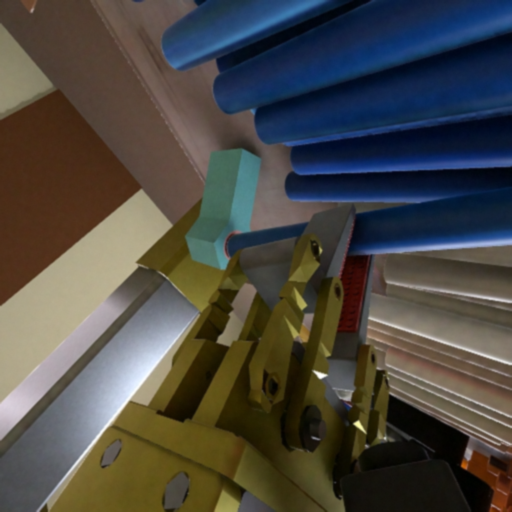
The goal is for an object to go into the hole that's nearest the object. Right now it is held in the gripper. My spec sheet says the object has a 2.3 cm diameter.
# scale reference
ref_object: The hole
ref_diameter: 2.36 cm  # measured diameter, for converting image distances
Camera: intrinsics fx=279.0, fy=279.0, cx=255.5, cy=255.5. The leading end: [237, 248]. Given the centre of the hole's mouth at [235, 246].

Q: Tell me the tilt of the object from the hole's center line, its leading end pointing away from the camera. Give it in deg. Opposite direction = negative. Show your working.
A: Leading end at [237, 248]
50 mm back along its center line: [286, 242]
If it were straight, that would be at [286, 260]
The difference has a component of 2.4 px nearer to the camera
At about 0.87 px/mm, that's 2.4 / 0.87 = 2.8 mm
Its tail end leans asin(2.8 / 50) = 3° that way, so its leading end points further from the camera
Answer: 3

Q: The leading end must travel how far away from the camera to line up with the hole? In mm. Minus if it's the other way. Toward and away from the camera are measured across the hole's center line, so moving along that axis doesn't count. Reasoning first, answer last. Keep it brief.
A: Leading end at [237, 248], hole at [235, 246]
Gap along the axis ≈ 9.8 mm
Pushed straight in, it lands at [229, 246]
Its miss has a component of 6.4 px nearer to the camera
Scale that way ≈ 0.88 px/mm
Offset = 6.4 / 0.88 = 7.3 mm
Answer: 7.3

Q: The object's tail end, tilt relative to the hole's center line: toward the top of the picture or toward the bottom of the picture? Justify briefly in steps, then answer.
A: Leading end at [237, 248]
50 mm back along its center line: [286, 242]
If it were straight, that would be at [286, 260]
The difference has a component of 17.0 px toward the top of the picture
At about 1.47 px/mm, that's 17.0 / 1.47 = 11.6 mm
Its tail end leans asin(11.6 / 50) = 13° that way, so its leading end points toward the bottom of the picture
Answer: Up
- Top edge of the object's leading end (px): [238, 234]
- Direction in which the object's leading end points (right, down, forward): [-0.72, 0.06, 0.69]
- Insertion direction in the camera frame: [-0.72, -0.18, 0.67]
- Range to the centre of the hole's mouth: 23.6 cm
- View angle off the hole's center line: 44 deg
